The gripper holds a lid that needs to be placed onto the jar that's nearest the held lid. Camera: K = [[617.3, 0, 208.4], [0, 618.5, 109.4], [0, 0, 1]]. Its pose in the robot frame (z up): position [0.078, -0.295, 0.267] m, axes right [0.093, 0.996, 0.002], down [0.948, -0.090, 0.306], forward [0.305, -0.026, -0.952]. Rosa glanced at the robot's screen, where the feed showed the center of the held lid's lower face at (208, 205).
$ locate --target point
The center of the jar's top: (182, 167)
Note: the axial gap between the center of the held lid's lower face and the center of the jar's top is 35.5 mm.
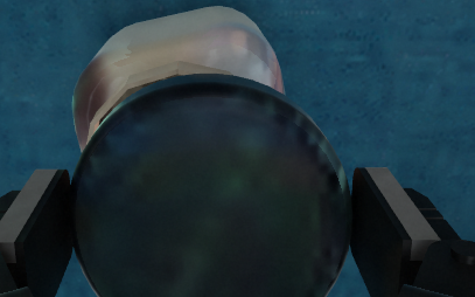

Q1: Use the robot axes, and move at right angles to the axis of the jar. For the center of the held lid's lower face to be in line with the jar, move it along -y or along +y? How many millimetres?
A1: -y, 8 mm

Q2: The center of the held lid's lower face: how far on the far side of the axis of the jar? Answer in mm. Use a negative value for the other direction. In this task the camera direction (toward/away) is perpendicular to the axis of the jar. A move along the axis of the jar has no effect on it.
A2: -5

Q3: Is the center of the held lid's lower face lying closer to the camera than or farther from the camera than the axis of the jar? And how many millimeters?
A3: Closer, 5 mm

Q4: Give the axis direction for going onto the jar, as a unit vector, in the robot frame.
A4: [0.00, 0.00, -1.00]

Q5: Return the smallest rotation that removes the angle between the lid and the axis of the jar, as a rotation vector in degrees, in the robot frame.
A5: [0, 2, 0]

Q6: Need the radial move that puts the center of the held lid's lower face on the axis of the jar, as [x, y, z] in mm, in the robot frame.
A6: [4.1, -8.2, 0.0]

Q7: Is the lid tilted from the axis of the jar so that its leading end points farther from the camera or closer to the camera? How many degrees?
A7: Farther, 2°

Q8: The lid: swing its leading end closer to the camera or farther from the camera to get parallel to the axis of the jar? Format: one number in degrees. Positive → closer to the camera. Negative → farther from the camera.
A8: 2

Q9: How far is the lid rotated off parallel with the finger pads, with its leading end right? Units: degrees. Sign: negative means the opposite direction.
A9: 0

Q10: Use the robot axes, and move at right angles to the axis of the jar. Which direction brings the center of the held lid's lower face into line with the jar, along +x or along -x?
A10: +x
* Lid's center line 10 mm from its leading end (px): (208, 224)
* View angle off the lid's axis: 25°
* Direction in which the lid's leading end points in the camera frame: [0.00, -0.28, 0.96]
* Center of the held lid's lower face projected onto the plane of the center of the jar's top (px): (208, 152)
